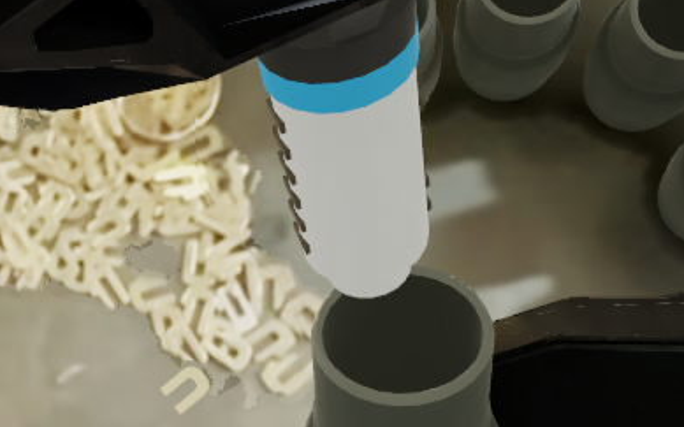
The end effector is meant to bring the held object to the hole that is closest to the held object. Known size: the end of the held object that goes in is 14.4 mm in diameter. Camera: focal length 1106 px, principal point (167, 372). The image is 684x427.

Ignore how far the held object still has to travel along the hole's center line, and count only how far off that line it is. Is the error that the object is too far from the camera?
Yes
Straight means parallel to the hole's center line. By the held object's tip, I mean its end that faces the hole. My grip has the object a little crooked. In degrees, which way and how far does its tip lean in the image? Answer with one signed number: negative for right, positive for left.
-4°
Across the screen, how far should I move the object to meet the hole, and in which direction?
3.5 mm to the right
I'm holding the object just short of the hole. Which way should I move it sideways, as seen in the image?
Right.
